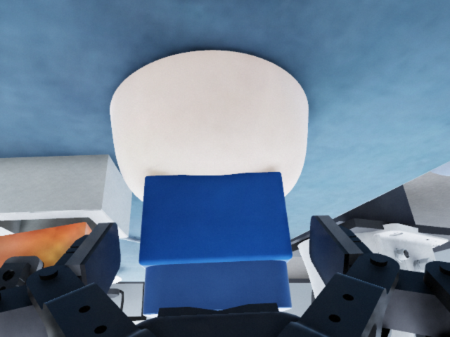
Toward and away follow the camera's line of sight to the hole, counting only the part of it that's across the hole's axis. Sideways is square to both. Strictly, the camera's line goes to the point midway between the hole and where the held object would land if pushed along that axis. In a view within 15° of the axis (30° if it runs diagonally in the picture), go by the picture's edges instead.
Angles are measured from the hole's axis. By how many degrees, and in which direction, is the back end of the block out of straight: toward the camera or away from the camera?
15°, toward the camera
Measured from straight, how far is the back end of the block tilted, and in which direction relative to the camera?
15°, toward the camera
